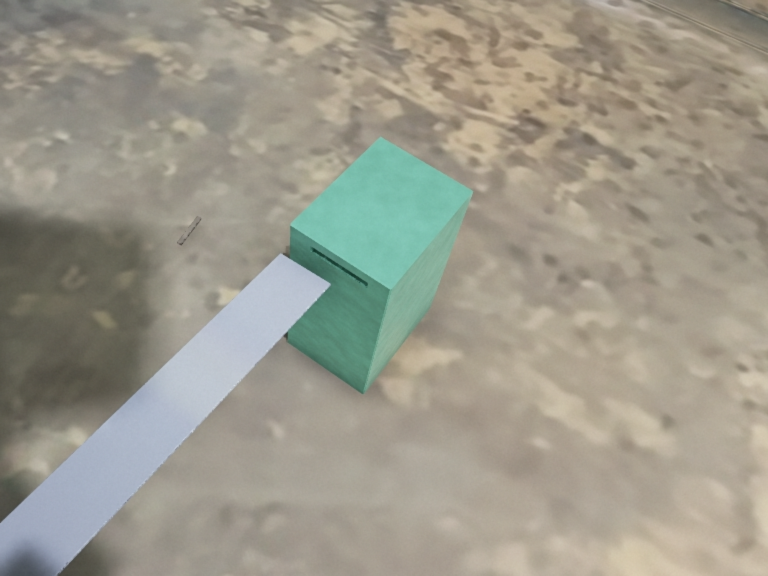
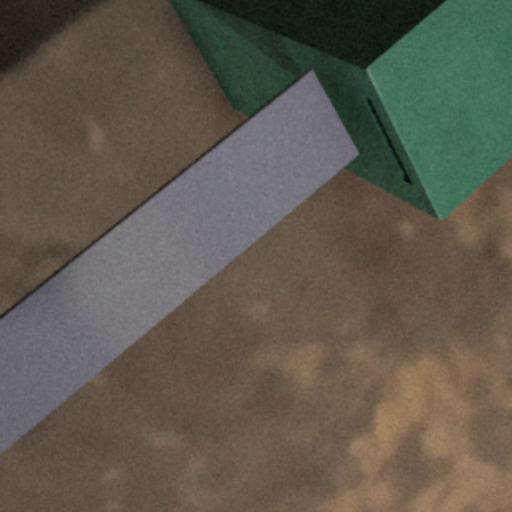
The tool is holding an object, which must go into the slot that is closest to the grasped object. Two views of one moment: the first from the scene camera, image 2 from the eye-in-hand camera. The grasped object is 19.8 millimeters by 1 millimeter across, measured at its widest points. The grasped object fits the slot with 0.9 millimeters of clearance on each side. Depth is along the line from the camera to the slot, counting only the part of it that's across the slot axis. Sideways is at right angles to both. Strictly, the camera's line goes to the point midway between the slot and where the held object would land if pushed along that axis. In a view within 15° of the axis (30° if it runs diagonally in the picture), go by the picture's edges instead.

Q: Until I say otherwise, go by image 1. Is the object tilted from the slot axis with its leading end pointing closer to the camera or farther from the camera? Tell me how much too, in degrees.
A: Closer, 1°

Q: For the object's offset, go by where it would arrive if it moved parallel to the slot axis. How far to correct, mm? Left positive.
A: -7.0 mm

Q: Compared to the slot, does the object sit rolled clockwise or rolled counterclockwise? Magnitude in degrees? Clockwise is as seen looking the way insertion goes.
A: Counterclockwise, 5°

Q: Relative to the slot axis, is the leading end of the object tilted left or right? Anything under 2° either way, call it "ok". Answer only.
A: ok

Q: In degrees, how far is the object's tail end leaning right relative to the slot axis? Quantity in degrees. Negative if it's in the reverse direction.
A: -1

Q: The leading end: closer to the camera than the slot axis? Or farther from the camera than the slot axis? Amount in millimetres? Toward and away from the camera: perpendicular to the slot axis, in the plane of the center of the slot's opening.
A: Farther, 7.5 mm
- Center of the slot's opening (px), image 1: [338, 266]
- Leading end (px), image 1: [305, 269]
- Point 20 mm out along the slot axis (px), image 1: [297, 311]
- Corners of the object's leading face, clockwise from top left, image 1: [280, 253], [330, 283], [330, 285], [281, 255]
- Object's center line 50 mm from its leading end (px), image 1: [189, 385]
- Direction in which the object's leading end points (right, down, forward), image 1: [0.57, -0.65, 0.50]
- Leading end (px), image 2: [335, 112]
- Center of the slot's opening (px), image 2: [387, 141]
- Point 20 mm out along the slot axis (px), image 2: [306, 211]
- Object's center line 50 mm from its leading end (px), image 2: [115, 291]
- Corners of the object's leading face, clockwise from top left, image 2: [310, 68], [313, 69], [359, 153], [356, 152]
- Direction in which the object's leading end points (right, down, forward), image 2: [0.75, -0.61, 0.25]
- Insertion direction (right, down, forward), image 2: [0.74, -0.63, 0.24]
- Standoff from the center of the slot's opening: 4.4 mm
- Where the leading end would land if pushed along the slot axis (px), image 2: [353, 96]
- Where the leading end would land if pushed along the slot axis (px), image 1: [313, 260]

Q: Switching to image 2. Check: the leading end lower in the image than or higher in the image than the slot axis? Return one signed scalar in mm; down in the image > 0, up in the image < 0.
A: -10.0

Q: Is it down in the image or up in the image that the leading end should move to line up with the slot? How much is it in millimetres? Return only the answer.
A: Down, 10.0 mm
